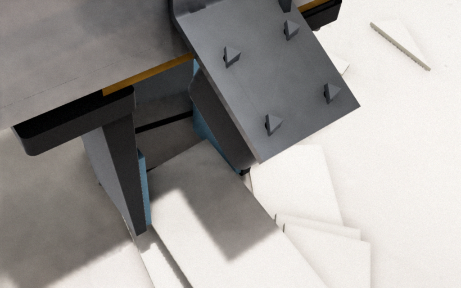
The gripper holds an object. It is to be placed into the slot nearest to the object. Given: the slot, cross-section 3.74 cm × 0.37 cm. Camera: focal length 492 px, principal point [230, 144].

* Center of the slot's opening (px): [160, 123]
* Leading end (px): [168, 162]
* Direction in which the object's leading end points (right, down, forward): [-0.57, -0.69, 0.44]
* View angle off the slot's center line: 55°
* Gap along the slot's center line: 15 mm
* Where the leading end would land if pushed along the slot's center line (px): [153, 132]
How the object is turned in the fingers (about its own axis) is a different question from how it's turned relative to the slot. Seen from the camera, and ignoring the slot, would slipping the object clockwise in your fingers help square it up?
Yes
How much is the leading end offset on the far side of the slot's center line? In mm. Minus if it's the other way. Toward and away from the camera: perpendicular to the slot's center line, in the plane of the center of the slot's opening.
3
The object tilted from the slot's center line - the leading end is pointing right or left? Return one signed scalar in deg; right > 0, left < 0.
-8
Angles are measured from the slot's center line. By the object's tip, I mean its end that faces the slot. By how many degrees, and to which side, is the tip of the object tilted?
8° to the left
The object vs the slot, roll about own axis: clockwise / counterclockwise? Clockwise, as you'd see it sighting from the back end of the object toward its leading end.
Counterclockwise
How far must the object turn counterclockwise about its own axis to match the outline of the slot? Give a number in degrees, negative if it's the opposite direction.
-6
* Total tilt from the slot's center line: 8°
